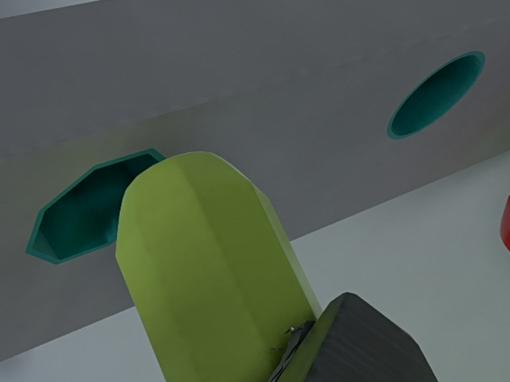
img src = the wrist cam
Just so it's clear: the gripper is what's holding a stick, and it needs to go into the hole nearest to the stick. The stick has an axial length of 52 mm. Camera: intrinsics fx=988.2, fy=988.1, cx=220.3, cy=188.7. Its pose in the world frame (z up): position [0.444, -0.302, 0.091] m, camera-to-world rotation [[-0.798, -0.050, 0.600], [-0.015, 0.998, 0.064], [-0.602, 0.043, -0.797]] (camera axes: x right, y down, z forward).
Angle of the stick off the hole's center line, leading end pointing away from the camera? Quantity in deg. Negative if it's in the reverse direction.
0
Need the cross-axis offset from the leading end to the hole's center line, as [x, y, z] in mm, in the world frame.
[7.6, 7.7, 0.7]
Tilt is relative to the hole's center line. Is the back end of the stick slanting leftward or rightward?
It slants leftward.
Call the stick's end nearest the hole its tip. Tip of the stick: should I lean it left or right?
Left.
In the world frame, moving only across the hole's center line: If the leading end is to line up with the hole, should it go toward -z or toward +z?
+z
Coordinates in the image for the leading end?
(172, 179)
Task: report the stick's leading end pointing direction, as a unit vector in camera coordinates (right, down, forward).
[-0.39, -0.84, 0.38]
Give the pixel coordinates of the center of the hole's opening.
(102, 208)
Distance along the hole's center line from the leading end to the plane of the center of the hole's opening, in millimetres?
4.9 mm
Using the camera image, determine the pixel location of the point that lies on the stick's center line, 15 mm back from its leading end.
(219, 285)
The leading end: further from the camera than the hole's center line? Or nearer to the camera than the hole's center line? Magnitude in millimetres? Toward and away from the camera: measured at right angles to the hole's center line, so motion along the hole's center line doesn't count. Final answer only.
5.6 mm nearer
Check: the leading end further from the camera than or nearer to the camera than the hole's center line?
Nearer
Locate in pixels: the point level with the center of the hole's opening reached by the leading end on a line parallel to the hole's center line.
(151, 150)
